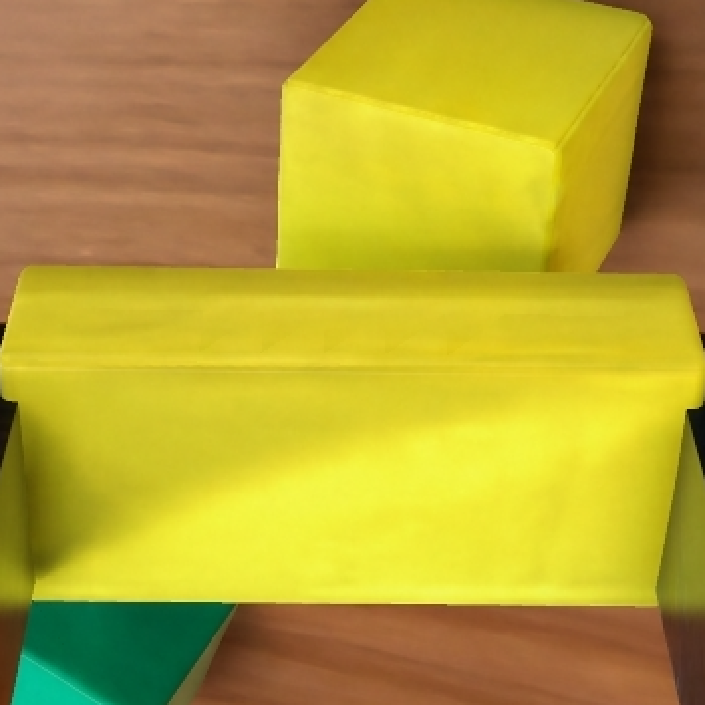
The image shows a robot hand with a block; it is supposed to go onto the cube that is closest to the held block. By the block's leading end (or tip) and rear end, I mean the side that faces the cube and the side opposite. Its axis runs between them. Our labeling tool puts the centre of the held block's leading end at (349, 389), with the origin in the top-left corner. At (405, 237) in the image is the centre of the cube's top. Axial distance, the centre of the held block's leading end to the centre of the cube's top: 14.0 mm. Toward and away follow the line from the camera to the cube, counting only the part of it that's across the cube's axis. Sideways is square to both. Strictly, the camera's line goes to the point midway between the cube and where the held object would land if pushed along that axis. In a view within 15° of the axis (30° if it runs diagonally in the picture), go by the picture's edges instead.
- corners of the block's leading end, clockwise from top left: (19, 259), (685, 268), (647, 506), (44, 499)
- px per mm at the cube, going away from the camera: 7.9
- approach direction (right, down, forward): [0.41, -0.52, 0.75]
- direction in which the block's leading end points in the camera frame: [0.00, -0.58, 0.82]
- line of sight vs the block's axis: 38°
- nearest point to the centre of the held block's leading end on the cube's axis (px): (347, 312)
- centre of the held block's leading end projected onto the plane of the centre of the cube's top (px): (405, 311)
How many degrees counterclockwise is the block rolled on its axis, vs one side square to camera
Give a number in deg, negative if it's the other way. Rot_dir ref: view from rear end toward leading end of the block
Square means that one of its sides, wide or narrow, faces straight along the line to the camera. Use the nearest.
-2
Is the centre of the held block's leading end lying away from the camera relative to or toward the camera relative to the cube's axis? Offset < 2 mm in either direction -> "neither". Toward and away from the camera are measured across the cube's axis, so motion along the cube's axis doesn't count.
away
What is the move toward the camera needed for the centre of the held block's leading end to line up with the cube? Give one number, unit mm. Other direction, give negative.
7.8
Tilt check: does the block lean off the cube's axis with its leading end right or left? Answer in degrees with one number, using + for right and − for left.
-22
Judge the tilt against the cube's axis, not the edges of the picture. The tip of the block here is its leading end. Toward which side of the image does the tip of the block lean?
Left
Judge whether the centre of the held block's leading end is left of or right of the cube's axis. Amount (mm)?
right, 4.4 mm
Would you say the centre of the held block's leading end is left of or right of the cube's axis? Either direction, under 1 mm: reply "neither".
right
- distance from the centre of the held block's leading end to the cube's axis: 8.9 mm
